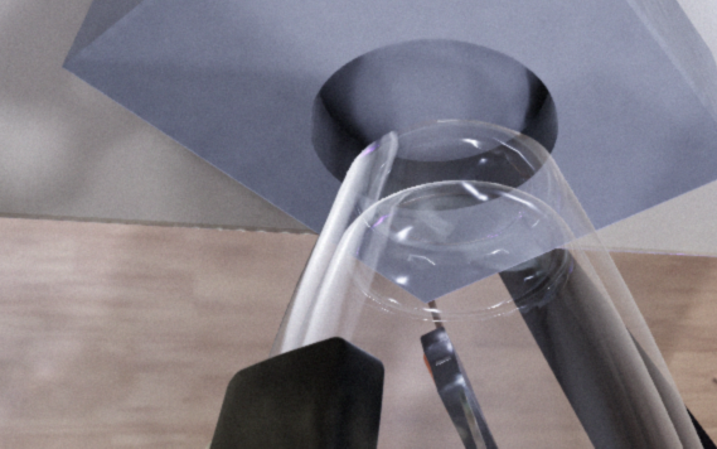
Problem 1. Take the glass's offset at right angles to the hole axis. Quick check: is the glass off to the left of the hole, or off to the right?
It's off to the right.

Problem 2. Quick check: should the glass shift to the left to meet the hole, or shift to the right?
It should shift to the left.

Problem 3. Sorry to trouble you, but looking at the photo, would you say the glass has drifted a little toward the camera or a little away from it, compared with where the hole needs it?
away

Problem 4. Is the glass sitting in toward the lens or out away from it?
out

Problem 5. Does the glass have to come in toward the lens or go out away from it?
in

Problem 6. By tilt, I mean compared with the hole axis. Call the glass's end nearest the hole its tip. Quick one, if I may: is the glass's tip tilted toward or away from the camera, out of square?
Away

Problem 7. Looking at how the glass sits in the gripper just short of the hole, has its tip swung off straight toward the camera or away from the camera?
Its tip has swung 2.8° away from the camera.

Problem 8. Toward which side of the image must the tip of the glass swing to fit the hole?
Right
